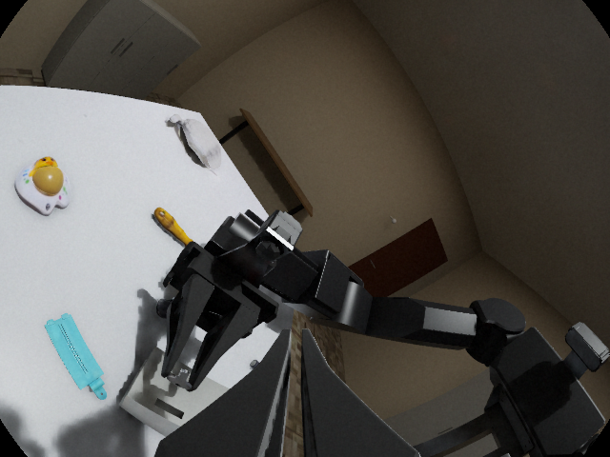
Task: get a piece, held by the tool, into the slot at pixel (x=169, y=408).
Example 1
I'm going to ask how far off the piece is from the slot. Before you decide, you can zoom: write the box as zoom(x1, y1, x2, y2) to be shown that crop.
zoom(120, 320, 240, 440)
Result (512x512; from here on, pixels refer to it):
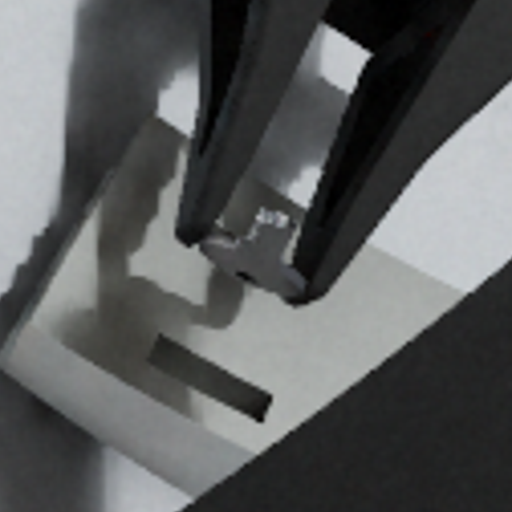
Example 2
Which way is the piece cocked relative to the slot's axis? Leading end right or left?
right
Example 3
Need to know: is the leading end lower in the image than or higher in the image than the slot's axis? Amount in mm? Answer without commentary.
9.9 mm higher
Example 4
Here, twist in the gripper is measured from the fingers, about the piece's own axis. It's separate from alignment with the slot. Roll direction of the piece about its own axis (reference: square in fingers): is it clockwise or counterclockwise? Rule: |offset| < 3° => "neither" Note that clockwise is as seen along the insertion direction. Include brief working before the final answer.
Across its leading end, its midline runs from (218, 263) to (273, 290)
Square in the fingers, that would run from (218, 263) to (272, 291)
So it's rolled about 1° counterclockwise
Answer: neither
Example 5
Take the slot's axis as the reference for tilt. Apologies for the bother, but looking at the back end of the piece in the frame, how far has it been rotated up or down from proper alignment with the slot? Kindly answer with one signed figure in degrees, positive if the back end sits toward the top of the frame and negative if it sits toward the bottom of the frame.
-14°
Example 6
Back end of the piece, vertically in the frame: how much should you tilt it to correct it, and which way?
14°, up
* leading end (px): (245, 277)
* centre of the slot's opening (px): (210, 379)
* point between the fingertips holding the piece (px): (245, 270)
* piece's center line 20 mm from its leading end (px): (260, 253)
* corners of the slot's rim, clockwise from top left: (159, 332), (273, 395), (263, 424), (146, 361)
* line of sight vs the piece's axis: 14°
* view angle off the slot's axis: 24°
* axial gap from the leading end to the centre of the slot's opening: 29.1 mm
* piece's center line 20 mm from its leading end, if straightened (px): (282, 235)
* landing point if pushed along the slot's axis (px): (202, 326)
